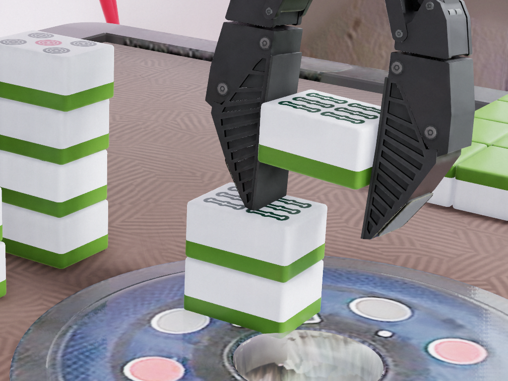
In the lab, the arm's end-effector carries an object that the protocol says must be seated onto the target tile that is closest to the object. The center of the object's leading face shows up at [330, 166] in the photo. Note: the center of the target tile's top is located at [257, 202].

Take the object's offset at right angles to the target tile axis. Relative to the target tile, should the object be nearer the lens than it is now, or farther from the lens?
Farther
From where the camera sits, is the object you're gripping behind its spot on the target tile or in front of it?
In front
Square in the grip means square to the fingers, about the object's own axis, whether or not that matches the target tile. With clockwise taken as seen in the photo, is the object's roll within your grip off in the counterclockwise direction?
No
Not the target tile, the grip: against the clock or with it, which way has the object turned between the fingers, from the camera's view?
with
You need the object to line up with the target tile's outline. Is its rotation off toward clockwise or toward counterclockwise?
It's off toward clockwise.
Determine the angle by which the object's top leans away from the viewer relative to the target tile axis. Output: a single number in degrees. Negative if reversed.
-1
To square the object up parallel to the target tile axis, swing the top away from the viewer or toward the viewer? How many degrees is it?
away, 1 degree
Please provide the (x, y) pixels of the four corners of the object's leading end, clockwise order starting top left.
[255, 161], [306, 144], [405, 171], [356, 191]
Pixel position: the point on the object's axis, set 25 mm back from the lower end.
[334, 107]
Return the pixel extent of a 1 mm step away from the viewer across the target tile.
0.8
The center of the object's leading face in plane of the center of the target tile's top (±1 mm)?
no
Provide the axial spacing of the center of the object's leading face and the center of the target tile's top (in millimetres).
20.5 mm
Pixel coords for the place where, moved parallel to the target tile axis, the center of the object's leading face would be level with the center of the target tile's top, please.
[326, 214]
